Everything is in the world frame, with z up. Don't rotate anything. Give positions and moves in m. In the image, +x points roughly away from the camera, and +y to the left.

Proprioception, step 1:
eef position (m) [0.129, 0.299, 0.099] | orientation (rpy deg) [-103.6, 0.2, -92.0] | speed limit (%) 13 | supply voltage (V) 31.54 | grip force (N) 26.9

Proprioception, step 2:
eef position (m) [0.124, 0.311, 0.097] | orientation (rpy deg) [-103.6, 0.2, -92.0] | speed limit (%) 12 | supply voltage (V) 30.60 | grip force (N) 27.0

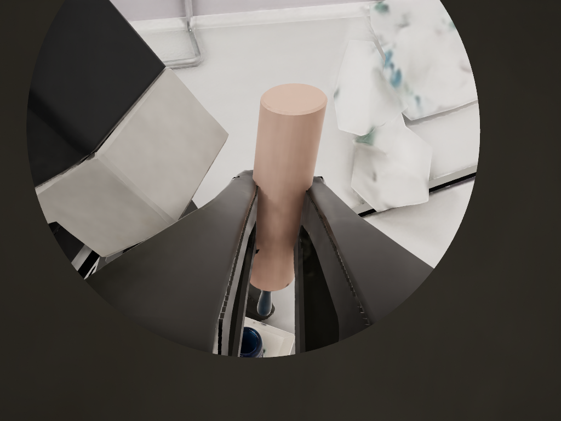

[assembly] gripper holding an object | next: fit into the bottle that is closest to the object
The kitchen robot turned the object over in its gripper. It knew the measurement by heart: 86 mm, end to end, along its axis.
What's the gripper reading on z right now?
0.097
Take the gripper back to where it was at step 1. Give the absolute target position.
[0.129, 0.299, 0.099]
